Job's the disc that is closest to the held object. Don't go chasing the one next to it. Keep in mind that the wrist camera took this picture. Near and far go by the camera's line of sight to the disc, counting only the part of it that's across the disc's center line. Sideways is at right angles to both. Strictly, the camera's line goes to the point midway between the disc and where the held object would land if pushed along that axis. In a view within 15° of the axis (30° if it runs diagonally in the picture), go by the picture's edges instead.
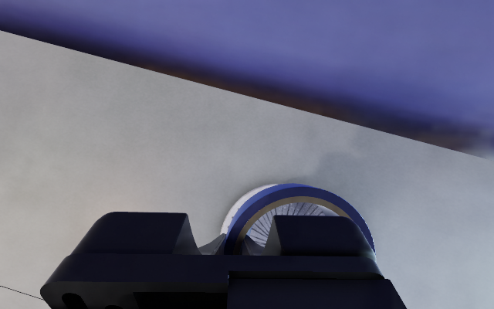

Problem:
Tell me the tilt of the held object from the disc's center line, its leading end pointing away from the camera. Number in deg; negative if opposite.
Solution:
-6.3

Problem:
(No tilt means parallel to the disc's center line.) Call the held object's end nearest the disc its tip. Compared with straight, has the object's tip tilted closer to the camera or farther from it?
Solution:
Closer to the camera.

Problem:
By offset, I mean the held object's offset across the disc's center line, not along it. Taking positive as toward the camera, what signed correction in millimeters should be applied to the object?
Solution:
-1.4 mm

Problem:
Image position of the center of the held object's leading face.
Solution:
(291, 247)

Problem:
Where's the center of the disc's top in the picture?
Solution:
(280, 246)

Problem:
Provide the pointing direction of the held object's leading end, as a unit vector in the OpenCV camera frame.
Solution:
[-0.06, 0.05, 1.00]

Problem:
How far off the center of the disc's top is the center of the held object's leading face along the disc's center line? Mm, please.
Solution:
Unclear at this size: roughly 15 to 36 mm. A closer look would help.

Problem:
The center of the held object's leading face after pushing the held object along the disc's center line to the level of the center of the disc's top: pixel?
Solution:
(286, 240)

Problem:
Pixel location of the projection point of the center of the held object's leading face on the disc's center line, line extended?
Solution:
(284, 254)
